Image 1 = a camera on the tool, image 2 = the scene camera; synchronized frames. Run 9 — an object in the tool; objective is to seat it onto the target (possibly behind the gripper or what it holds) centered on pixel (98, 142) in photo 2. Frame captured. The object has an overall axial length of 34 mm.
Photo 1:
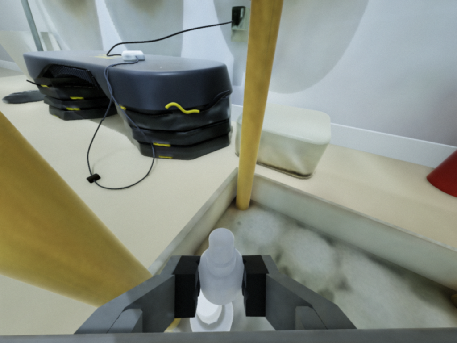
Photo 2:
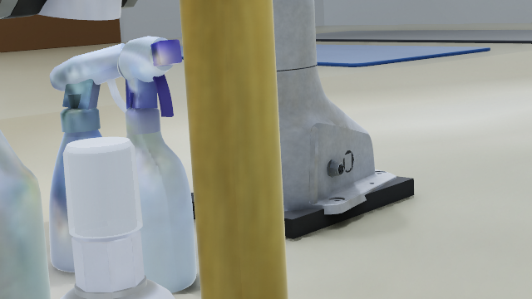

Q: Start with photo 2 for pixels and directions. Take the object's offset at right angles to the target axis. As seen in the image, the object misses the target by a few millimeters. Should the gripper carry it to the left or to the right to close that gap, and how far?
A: To the right, 3 mm

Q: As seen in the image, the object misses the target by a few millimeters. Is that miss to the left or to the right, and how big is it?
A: To the left, 3 mm

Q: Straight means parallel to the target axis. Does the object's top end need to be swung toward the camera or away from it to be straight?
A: The top end needs to be swung away from the camera.

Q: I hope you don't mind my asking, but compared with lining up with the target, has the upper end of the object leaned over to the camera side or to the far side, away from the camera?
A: Camera side

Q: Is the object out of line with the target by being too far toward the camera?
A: Yes

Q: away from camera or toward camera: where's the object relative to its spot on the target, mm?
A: toward camera, 9 mm

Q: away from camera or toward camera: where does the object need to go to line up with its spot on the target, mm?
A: away from camera, 9 mm

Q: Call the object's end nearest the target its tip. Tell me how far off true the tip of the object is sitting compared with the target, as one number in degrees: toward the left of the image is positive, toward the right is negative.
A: 8.3°
